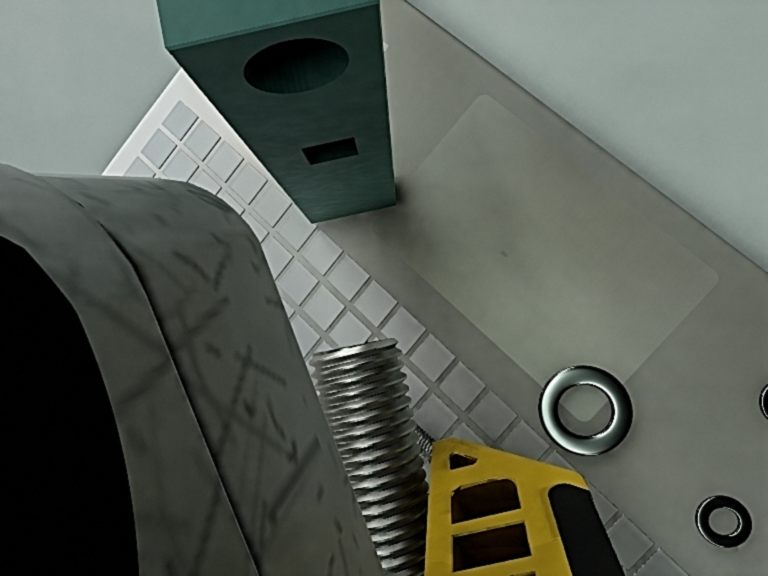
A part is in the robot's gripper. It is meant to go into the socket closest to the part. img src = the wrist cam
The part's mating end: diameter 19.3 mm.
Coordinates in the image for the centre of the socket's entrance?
[297, 68]
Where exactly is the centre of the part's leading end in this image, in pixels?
[352, 345]
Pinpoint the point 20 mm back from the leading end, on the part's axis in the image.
[371, 442]
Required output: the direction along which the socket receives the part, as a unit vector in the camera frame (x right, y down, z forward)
[-0.21, -0.97, 0.10]
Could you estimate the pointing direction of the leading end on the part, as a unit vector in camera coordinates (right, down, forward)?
[-0.19, -0.98, 0.08]
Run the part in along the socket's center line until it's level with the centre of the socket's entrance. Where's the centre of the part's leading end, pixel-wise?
[297, 74]
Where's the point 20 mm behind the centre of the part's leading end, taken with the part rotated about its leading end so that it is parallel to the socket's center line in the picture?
[372, 442]
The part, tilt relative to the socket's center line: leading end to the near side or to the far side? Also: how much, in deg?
1° to the near side
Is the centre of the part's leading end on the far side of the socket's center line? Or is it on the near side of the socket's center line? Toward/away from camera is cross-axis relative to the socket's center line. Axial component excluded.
far side
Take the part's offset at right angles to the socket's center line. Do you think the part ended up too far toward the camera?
No
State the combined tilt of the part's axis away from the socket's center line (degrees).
1
